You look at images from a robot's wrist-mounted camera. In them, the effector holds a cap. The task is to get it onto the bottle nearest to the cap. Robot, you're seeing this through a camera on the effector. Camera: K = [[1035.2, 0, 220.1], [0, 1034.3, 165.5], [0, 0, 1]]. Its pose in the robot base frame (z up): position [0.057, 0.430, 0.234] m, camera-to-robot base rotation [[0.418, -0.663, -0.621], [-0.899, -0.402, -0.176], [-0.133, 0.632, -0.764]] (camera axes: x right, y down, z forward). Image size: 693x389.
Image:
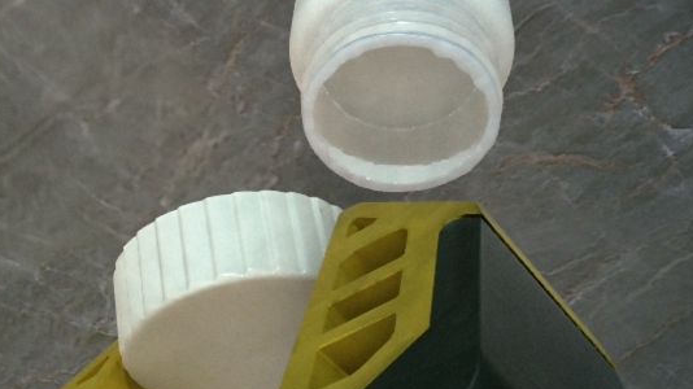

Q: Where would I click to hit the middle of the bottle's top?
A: (399, 118)
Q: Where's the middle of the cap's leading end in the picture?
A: (240, 268)
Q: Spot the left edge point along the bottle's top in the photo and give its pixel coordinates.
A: (299, 110)
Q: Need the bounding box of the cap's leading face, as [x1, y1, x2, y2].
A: [113, 190, 365, 332]
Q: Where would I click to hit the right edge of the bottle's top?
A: (501, 127)
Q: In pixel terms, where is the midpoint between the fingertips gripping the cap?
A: (262, 288)
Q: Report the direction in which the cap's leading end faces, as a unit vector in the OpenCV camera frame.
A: [-0.12, -0.77, 0.62]
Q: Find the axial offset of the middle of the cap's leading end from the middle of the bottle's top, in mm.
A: 33 mm
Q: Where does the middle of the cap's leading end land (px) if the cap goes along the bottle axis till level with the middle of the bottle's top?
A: (261, 143)
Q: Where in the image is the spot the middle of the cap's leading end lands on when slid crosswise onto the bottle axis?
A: (399, 245)
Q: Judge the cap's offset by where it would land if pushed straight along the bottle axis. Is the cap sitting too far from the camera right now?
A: Yes
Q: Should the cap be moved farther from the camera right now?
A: No
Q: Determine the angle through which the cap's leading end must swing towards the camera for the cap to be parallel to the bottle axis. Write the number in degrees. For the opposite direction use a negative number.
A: -12
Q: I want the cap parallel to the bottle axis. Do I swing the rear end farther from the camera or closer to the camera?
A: Closer
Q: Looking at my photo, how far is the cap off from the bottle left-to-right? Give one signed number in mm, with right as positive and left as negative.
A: -25 mm
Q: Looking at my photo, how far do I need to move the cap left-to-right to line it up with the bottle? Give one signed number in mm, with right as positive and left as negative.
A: +25 mm
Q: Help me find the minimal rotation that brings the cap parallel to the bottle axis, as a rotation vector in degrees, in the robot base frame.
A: [-18, 4, 0]
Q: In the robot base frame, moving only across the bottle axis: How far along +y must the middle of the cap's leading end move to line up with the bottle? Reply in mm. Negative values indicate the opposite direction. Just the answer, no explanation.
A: -19
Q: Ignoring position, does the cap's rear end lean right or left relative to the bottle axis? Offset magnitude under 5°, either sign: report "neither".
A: Right
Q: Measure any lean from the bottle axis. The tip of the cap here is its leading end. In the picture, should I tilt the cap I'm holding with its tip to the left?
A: No
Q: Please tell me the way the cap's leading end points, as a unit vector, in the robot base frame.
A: [0.07, 0.31, -0.95]
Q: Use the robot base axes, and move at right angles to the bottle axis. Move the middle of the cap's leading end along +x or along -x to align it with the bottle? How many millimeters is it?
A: +x, 18 mm
